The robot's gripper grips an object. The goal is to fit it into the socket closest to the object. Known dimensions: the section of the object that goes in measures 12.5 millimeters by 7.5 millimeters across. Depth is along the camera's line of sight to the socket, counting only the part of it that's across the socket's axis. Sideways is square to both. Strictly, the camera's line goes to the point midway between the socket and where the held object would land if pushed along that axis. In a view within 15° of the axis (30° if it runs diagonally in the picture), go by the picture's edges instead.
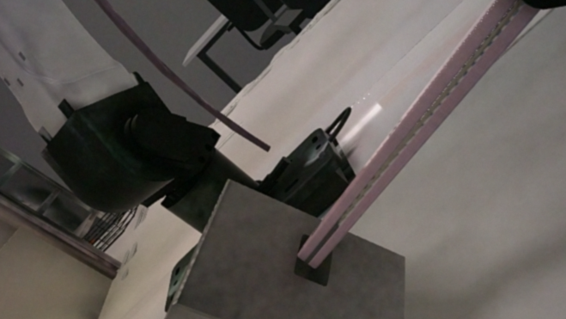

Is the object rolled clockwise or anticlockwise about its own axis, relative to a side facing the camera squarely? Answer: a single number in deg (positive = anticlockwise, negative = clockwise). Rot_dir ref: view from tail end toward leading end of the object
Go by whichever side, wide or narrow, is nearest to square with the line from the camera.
6
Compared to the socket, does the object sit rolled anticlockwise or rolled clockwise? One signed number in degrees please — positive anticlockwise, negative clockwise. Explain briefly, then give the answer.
Across its leading end, its midline runs from [300, 249] to [318, 262]
Matched to the socket, that would run from [299, 251] to [319, 259]
So it's rolled about 16° clockwise
So: -16
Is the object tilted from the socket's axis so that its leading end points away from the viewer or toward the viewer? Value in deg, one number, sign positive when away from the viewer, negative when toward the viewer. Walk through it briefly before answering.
If it were straight, the object would be seen about 41° from end-on
It's seen about 40° from end-on
Its tail end leans 41 - 40 = 1° toward the viewer, so its leading end points away from the viewer
So: 1
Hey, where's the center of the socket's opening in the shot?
[314, 259]
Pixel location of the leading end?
[309, 255]
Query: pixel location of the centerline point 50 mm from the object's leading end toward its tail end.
[391, 156]
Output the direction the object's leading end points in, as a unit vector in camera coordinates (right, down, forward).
[-0.44, 0.59, 0.68]
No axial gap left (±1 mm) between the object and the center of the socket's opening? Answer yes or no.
Yes
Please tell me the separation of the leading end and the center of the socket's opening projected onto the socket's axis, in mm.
0.3 mm
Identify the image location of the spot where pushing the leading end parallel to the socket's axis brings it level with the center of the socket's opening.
[309, 256]
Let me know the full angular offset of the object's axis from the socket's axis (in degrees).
1°
